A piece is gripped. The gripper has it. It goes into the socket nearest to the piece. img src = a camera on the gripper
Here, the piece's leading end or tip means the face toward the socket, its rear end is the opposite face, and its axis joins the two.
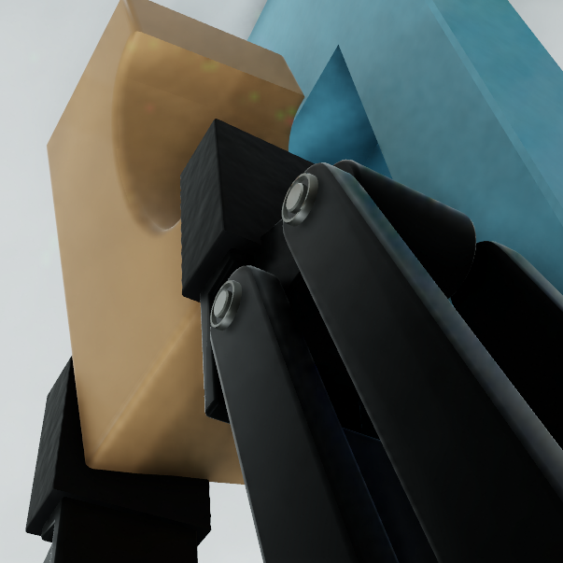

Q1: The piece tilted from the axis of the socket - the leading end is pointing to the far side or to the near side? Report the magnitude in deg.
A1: Far side, 9.1°
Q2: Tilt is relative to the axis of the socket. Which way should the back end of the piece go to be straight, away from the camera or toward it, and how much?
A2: Away from the camera, 9.1 degrees.
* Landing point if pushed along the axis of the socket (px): (333, 257)
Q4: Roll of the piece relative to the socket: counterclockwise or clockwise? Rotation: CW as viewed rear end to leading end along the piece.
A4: Counterclockwise
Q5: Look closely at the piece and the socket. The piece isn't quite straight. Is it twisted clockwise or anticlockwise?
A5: anticlockwise
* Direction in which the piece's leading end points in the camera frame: [0.82, 0.24, 0.52]
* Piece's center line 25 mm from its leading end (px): (132, 203)
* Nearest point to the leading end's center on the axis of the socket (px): (289, 214)
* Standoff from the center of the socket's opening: 6.9 mm
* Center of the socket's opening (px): (329, 226)
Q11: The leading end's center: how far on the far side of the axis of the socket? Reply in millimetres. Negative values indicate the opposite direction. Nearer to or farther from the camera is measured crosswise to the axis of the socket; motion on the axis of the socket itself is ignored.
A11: -3.8
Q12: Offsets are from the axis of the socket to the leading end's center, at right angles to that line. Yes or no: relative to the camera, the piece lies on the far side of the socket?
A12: No
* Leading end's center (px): (291, 246)
